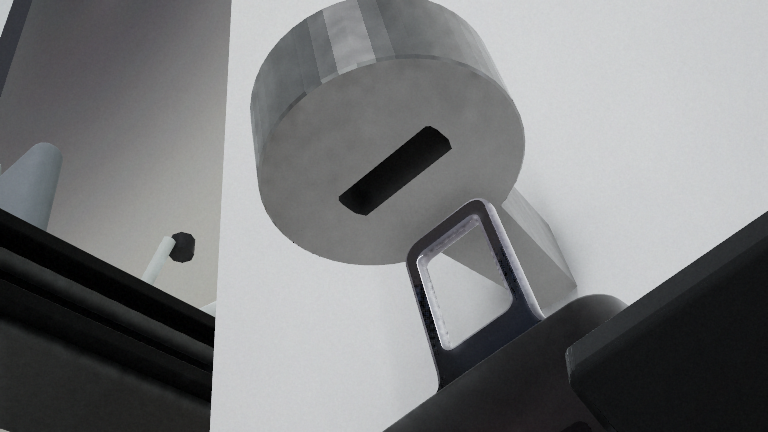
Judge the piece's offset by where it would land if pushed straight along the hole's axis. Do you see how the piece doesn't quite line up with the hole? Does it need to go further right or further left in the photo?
It needs to go further left.
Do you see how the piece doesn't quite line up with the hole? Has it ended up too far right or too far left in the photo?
It's ended up too far right.
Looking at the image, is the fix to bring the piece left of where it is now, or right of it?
The fix is to bring it left.
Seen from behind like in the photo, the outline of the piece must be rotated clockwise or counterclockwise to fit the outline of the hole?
counterclockwise
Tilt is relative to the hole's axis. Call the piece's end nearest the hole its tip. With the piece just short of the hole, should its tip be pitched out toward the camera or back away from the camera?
Out toward the camera
